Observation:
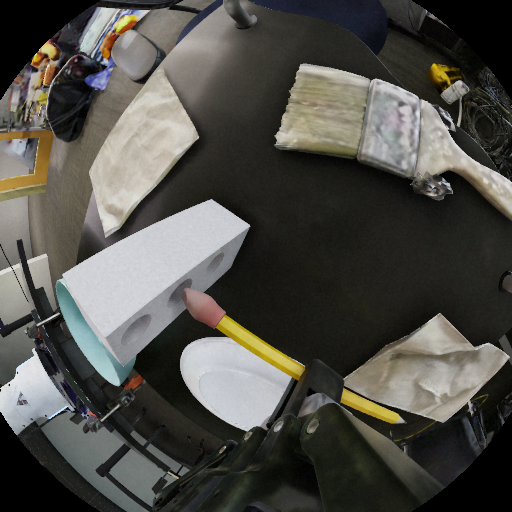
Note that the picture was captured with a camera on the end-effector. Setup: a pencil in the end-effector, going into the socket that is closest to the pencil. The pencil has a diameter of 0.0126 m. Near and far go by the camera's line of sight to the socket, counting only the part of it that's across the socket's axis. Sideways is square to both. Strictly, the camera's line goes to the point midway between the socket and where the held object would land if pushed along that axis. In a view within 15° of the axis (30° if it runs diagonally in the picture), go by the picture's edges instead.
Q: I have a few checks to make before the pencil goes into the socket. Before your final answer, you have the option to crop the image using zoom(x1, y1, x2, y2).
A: zoom(160, 250, 280, 370)
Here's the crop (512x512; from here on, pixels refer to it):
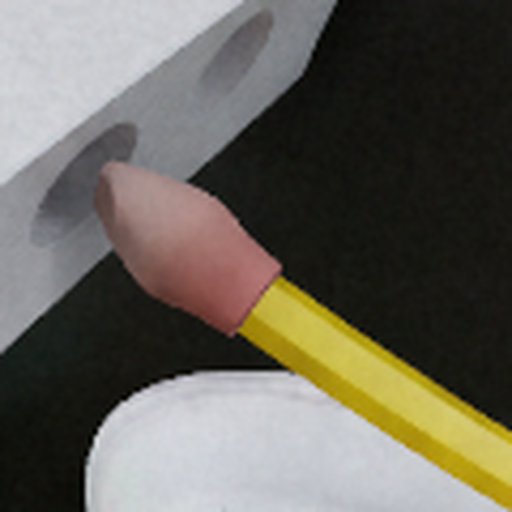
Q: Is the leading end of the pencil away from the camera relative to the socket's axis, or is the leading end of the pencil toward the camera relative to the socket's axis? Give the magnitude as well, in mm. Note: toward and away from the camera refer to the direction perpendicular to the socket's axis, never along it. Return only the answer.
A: 1.6 mm toward
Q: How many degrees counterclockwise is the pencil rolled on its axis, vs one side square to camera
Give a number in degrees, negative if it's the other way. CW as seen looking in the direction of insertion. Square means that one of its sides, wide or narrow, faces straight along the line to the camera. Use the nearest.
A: -31
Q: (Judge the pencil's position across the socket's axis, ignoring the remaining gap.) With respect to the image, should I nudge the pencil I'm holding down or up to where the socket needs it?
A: down
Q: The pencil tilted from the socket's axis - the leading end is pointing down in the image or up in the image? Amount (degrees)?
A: 2 deg down
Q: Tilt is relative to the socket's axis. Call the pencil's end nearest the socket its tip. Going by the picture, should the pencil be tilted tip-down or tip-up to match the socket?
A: tip-up
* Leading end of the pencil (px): x=100, y=180
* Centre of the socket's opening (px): x=85, y=185
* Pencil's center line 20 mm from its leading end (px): x=246, y=294
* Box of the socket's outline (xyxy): [29, 121, 138, 247]
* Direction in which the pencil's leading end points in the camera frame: [-0.81, -0.57, 0.08]
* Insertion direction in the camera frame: [-0.80, -0.58, 0.13]
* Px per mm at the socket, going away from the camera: 2.8
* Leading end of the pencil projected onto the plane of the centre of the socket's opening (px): x=90, y=172
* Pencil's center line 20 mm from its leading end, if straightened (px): x=242, y=298
